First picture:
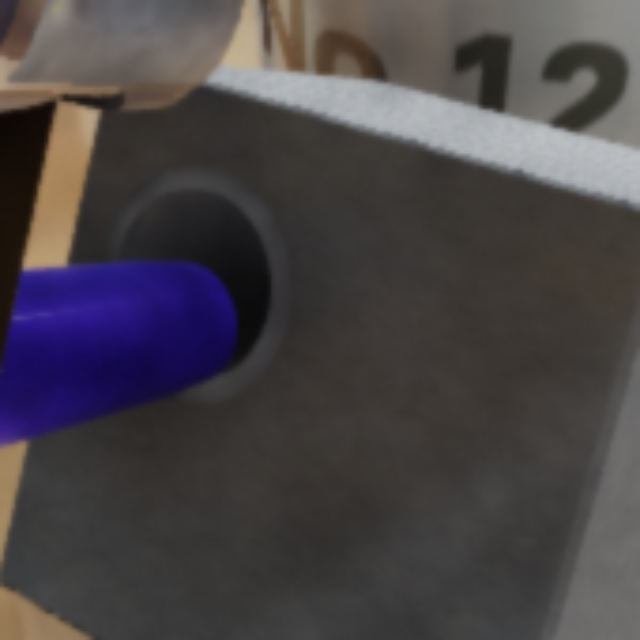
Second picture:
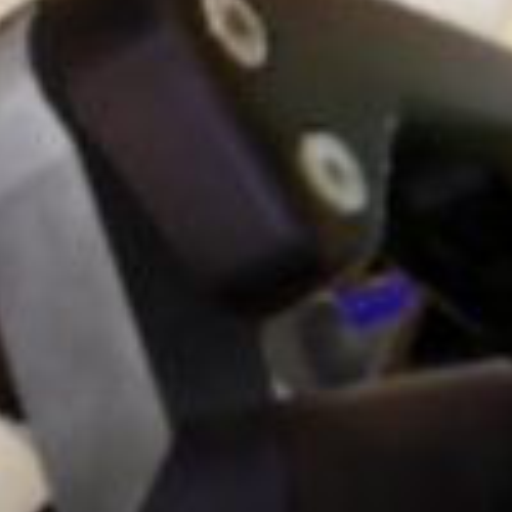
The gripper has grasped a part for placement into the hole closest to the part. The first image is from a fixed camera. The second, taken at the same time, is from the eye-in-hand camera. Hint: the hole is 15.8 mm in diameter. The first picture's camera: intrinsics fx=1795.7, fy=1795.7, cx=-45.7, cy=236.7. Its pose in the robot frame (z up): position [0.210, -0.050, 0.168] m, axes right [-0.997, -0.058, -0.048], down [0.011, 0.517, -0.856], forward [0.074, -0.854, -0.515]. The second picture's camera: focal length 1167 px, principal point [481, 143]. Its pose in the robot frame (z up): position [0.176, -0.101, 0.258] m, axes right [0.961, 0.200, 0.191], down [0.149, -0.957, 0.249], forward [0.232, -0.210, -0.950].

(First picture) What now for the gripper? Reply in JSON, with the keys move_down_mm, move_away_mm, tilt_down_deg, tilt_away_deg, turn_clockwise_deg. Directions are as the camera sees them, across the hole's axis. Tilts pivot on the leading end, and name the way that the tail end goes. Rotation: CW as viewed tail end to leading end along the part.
{"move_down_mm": -3.0, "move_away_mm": 4.9, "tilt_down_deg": -4, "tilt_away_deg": -2, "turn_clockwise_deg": 0}
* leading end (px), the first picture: [187, 323]
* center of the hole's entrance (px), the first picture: [190, 284]
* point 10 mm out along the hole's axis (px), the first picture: [111, 288]
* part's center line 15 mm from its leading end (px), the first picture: [55, 347]
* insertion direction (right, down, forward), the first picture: [0.70, -0.01, 0.71]
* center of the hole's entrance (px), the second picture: [336, 346]
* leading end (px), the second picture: [352, 299]
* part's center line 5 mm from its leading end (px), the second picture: [378, 285]
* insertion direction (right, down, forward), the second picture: [-0.83, 0.43, 0.36]
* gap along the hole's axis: 7.1 mm
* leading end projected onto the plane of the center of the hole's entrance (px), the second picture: [316, 317]
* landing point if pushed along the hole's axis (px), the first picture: [242, 319]
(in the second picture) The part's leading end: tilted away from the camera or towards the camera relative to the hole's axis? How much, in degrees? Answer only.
towards, 4°
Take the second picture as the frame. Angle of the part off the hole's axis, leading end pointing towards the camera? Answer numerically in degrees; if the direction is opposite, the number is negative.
4
